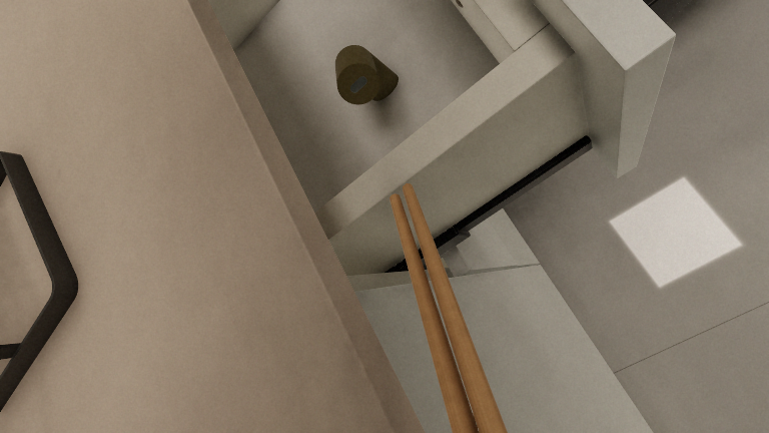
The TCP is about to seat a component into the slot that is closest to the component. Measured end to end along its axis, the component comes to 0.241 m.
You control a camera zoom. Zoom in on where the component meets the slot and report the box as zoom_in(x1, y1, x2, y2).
zoom_in(250, 60, 540, 350)
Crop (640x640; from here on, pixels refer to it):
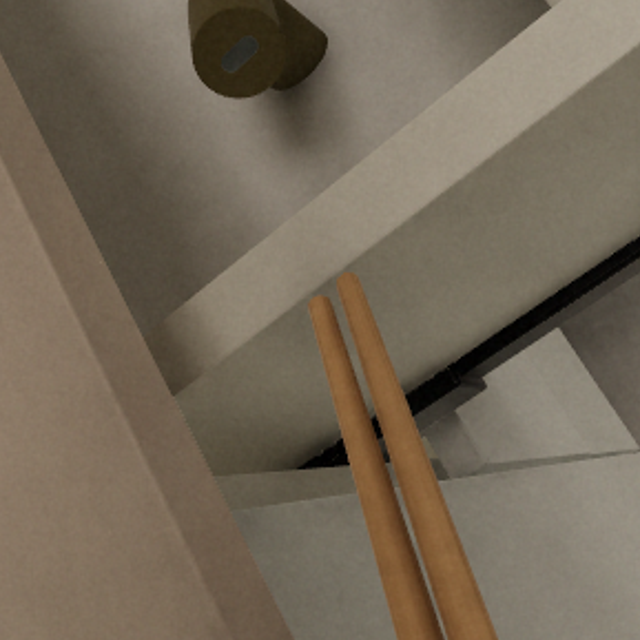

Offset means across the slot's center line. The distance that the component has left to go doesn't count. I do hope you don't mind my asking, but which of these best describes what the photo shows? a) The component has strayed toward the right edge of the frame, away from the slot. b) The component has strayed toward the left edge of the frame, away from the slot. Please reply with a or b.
a

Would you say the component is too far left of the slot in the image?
No

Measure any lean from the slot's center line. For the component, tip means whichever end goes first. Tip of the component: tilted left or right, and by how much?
Left by 2°

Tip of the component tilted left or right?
Left

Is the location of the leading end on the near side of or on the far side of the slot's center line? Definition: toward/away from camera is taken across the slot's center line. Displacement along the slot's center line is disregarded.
Near side

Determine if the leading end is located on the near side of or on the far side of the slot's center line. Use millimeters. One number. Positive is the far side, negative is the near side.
-6
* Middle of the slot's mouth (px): (239, 54)
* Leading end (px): (332, 291)
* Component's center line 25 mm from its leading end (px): (358, 370)
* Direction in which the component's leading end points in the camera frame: [-0.15, -0.61, 0.78]
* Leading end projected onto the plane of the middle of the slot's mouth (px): (261, 29)
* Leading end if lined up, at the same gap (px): (295, 325)
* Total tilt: 2°
